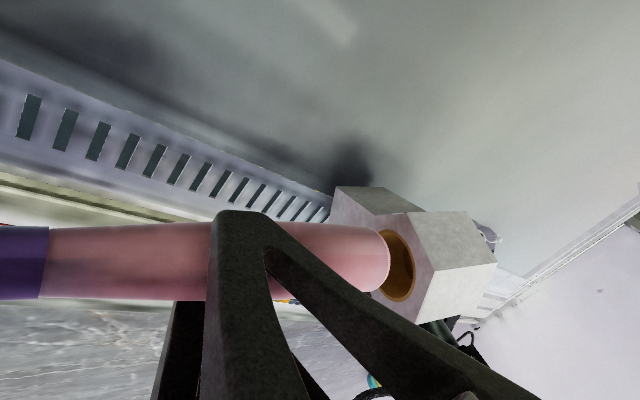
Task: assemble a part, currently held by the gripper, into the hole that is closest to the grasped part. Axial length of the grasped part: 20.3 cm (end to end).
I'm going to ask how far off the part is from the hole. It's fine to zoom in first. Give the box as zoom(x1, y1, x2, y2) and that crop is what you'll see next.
zoom(120, 30, 490, 400)
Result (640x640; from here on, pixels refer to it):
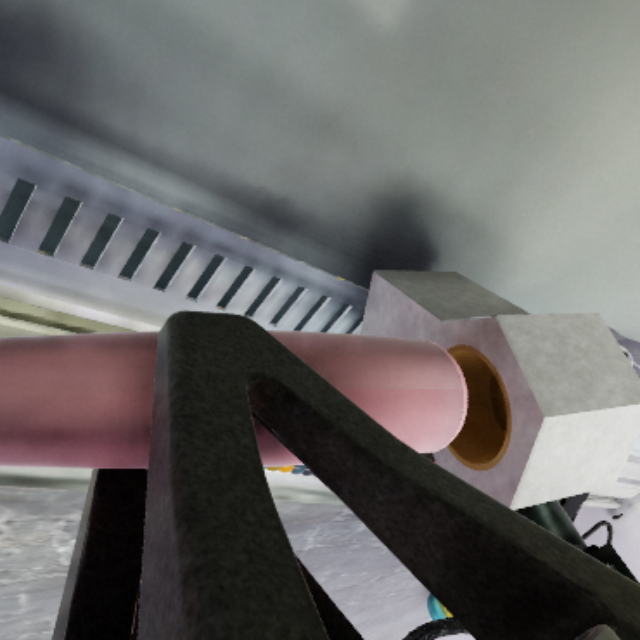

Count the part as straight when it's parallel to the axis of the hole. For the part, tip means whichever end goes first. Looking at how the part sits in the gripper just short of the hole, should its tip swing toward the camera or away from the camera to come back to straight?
Its tip should swing 21° toward the camera.

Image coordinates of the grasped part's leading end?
(423, 392)

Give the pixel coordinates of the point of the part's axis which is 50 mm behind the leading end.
(264, 407)

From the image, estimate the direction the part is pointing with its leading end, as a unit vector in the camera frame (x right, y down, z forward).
[0.69, 0.08, 0.72]

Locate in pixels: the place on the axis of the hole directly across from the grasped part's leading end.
(425, 411)

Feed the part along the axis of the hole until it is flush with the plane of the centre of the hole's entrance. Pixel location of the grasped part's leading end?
(465, 388)
